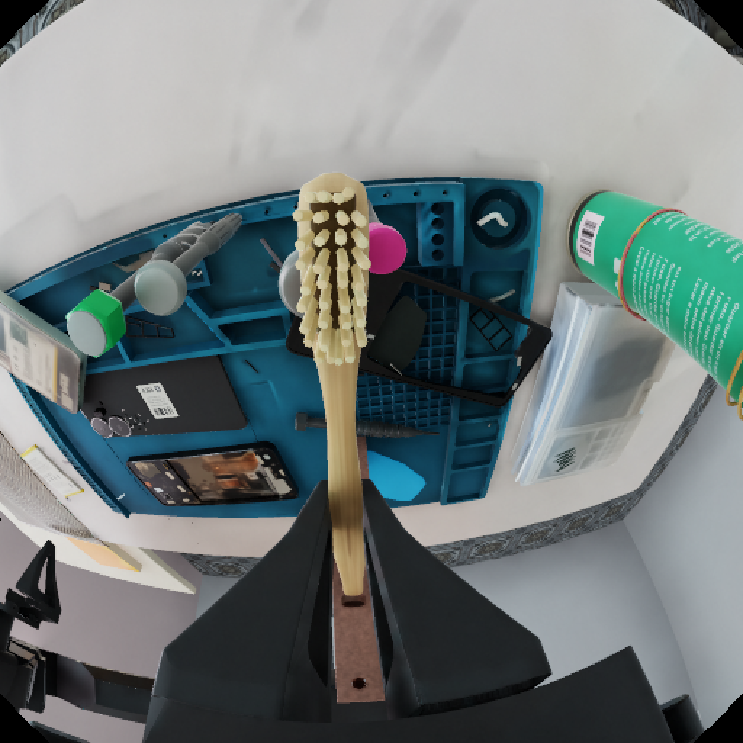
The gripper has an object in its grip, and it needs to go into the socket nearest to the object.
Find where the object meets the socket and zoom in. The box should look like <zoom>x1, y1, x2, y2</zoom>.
<zoom>290, 530, 440, 680</zoom>
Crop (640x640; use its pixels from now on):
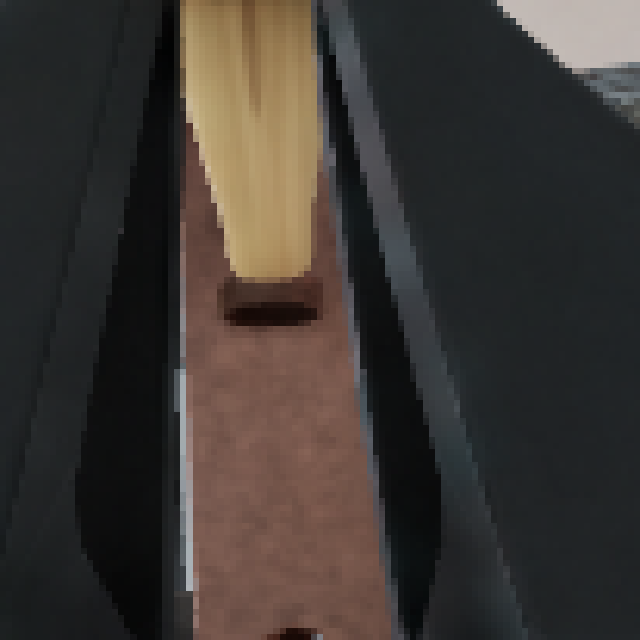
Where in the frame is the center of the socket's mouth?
[271, 299]
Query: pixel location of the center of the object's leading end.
[271, 270]
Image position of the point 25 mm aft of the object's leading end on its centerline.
[266, 211]
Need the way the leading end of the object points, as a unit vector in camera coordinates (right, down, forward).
[-0.02, 0.81, 0.59]
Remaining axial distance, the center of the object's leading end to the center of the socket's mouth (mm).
Can't tell exactly from this far: probably 0 to 12 mm. A closer look would settle it.
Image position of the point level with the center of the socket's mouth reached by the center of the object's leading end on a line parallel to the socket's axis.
[272, 279]
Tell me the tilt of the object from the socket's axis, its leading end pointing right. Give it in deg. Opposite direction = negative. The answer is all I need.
0.6
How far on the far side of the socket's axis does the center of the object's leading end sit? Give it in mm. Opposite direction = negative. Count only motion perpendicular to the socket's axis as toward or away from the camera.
2.9
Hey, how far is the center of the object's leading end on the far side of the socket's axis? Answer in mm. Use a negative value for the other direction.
2.9
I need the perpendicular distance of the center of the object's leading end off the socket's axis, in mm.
2.9
